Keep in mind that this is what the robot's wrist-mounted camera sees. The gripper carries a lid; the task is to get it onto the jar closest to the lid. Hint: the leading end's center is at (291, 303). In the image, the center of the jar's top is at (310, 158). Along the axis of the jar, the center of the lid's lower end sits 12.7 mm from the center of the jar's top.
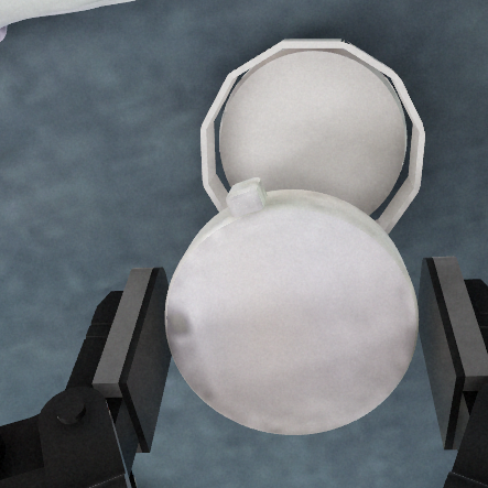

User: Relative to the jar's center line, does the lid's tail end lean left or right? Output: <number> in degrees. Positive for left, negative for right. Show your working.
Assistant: Leading end at (291, 303)
10 mm back along its center line: (290, 322)
If it were straight, that would be at (289, 324)
The difference has a component of 0.5 px right
At about 4.74 px/mm, that's 0.5 / 4.74 = 0.1 mm
Its tail end leans asin(0.1 / 10) = 1° that way, so its leading end points left
Answer: -1
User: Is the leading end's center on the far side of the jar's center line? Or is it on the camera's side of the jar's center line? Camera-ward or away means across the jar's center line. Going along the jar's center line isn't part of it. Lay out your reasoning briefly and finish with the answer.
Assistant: Leading end at (291, 303), jar at (310, 158)
Gap along the axis ≈ 12.7 mm
Pushed straight on, it lands at (294, 280)
Its miss has a component of 122.3 px away from the camera
Scale that way ≈ 4.04 px/mm
Offset = 122.3 / 4.04 = 30.3 mm
Answer: Far side
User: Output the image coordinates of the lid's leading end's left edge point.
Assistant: (176, 292)
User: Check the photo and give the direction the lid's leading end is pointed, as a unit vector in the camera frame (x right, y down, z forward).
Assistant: [0.07, -0.35, 0.94]
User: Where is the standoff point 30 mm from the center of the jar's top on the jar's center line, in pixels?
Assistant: (307, 196)
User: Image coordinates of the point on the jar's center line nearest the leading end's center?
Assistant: (309, 172)
